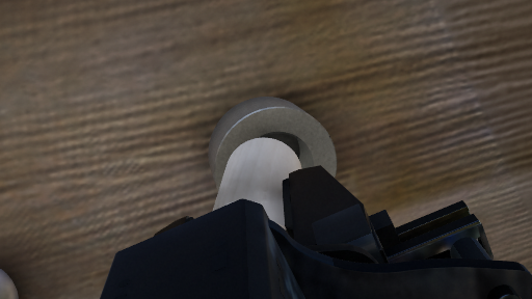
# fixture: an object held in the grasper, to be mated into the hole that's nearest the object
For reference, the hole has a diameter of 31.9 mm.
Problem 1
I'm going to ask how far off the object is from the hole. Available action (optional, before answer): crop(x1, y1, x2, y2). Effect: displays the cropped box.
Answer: crop(160, 50, 390, 280)
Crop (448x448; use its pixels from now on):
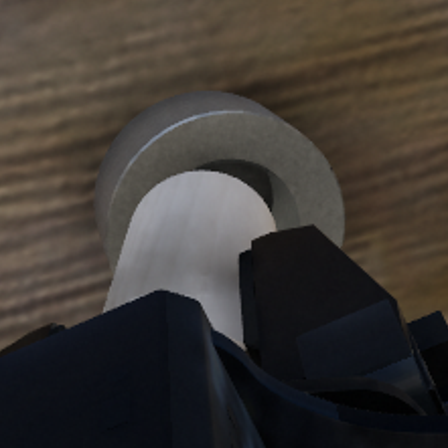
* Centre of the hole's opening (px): (228,231)
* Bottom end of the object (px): (202,243)
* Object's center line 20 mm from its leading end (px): (200,273)
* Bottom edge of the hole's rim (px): (227,301)
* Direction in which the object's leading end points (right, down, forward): [0.01, -0.23, 0.97]
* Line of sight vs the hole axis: 19°
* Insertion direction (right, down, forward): [-0.18, -0.23, 0.96]
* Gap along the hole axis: 17.0 mm
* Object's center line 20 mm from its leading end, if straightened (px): (221,273)
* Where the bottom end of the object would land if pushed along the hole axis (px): (188,222)
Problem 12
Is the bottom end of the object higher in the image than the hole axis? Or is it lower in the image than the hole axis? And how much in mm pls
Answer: 2.4 mm higher
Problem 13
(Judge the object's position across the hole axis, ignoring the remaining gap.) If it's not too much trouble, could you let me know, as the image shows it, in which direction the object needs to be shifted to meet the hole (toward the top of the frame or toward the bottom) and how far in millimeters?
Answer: Toward the bottom of the frame, 2.4 mm
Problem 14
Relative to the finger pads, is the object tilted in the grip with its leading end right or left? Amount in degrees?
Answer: 0°
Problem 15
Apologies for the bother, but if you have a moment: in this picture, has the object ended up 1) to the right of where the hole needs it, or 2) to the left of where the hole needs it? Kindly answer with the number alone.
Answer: 2
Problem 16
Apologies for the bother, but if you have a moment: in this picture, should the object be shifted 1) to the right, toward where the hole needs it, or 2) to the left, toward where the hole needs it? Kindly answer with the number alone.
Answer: 1
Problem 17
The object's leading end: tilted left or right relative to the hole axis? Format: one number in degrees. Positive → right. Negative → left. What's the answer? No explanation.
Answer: 11
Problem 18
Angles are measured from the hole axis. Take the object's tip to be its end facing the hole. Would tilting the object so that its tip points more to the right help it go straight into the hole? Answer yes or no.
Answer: no
